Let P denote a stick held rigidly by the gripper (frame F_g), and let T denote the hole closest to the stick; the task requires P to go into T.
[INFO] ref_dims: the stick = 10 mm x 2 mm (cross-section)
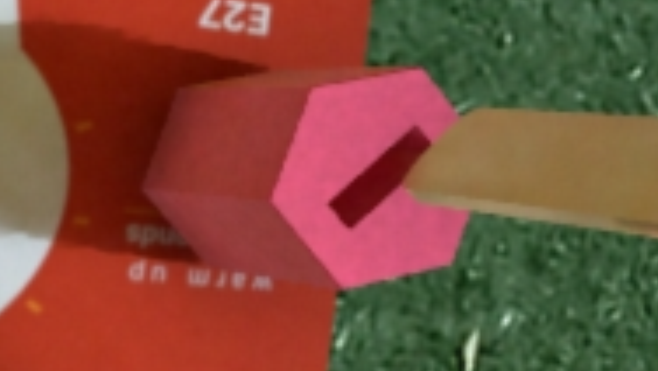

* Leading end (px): (437, 154)
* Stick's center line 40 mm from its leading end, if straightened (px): (645, 164)
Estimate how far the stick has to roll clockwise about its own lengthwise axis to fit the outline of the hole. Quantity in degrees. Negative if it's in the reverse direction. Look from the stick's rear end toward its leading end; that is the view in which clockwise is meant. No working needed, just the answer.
5.6
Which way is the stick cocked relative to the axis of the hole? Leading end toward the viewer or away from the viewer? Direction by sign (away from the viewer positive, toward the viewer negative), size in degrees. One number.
0.9
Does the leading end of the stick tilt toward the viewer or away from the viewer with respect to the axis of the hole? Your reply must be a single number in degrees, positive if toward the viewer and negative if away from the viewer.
-0.9
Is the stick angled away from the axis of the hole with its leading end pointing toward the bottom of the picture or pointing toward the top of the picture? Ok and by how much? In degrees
Up, 1.1°
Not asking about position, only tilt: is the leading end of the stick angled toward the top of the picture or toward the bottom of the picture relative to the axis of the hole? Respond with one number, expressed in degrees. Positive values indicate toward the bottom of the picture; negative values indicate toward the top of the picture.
-1.1
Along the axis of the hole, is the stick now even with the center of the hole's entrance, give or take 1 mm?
No
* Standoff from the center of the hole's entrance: 16.6 mm
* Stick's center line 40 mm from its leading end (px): (638, 174)
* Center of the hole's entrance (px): (383, 176)
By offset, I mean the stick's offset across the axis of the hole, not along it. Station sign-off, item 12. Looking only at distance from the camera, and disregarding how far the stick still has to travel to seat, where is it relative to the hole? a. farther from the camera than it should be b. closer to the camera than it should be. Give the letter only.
b
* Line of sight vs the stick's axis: 22.2°
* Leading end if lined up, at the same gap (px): (453, 181)
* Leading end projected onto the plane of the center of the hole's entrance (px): (367, 151)
